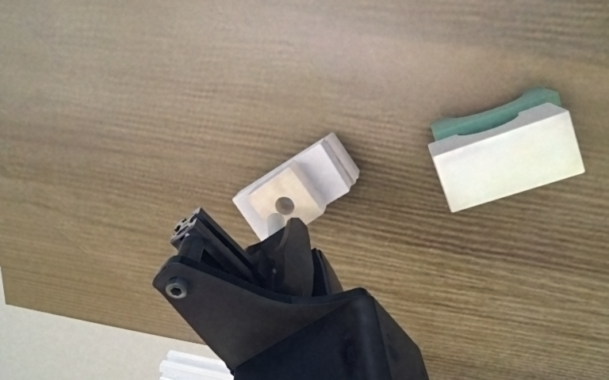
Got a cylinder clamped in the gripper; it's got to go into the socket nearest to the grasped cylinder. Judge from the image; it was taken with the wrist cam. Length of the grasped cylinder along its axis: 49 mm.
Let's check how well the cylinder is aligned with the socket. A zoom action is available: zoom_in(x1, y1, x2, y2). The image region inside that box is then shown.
zoom_in(240, 170, 340, 270)
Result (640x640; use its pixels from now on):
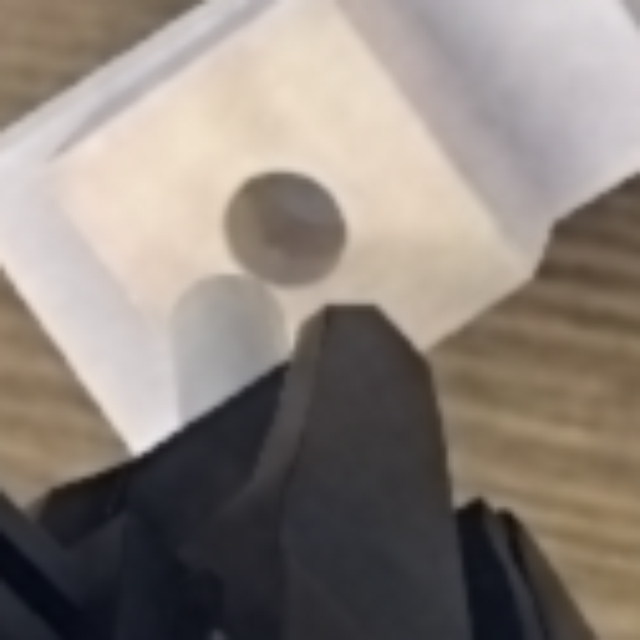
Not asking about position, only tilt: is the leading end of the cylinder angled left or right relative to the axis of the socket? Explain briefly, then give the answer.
Leading end at (226, 326)
10 mm back along its center line: (236, 388)
If it were straight, that would be at (194, 378)
The difference has a component of 41.1 px right
At about 13.67 px/mm, that's 41.1 / 13.67 = 3.0 mm
Its rear end leans asin(3.0 / 10) = 17° that way, so its leading end points left
Answer: Left
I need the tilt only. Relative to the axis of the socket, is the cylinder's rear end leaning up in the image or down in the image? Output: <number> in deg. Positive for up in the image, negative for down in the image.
-4
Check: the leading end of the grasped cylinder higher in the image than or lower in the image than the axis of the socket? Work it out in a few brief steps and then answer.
Leading end at (226, 326), socket at (284, 230)
Gap along the axis ≈ 16.0 mm
Pushed straight in, it lands at (273, 252)
Its miss has a component of 21.8 px down in the image
Scale that way ≈ 11.81 px/mm
Offset = 21.8 / 11.81 = 1.8 mm
Answer: Lower
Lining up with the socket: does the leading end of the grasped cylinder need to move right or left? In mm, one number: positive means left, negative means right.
-1.0
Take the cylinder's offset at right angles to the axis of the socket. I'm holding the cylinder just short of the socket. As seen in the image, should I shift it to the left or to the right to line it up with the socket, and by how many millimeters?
To the right, 1.0 mm
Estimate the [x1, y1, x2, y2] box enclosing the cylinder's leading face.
[167, 273, 284, 378]
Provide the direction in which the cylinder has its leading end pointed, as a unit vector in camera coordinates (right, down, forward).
[-0.13, -0.38, 0.91]
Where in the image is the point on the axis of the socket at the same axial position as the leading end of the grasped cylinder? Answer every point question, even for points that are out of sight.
(238, 304)
